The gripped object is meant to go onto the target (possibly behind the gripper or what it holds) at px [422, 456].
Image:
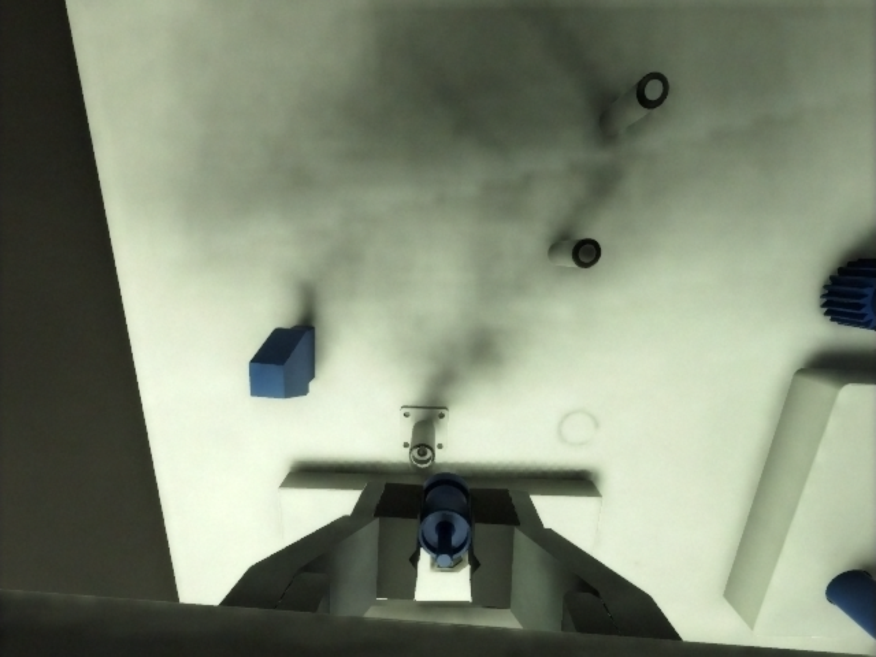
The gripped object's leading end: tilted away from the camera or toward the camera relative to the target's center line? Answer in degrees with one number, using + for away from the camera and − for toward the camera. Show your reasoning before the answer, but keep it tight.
If it were straight, the gripped object would be seen about 41° from end-on
It's seen about 34° from end-on
Its tail end leans 41 - 34 = 7° toward the camera, so its leading end points away from the camera
Final answer: 7

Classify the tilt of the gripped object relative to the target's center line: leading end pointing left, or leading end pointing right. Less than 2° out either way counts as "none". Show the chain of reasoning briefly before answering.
Leading end at (446, 495)
20 mm back along its center line: (444, 551)
If it were straight, that would be at (449, 561)
The difference has a component of 4.8 px left
At about 4.43 px/mm, that's 4.8 / 4.43 = 1.1 mm
Its tail end leans asin(1.1 / 20) = 3° that way, so its leading end points right
Final answer: right

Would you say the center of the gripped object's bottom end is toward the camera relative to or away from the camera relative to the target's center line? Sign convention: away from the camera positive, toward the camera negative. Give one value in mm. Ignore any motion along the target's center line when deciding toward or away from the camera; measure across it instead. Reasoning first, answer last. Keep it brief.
Leading end at (446, 495), target at (422, 456)
Gap along the axis ≈ 10.7 mm
Pushed straight on, it lands at (445, 470)
Its miss has a component of 13.9 px away from the camera
Scale that way ≈ 2.74 px/mm
Offset = 13.9 / 2.74 = 5.1 mm
Final answer: 5.1
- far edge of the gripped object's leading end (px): (445, 519)
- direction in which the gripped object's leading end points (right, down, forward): [0.05, -0.11, 0.99]
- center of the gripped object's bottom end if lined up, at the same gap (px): (420, 480)
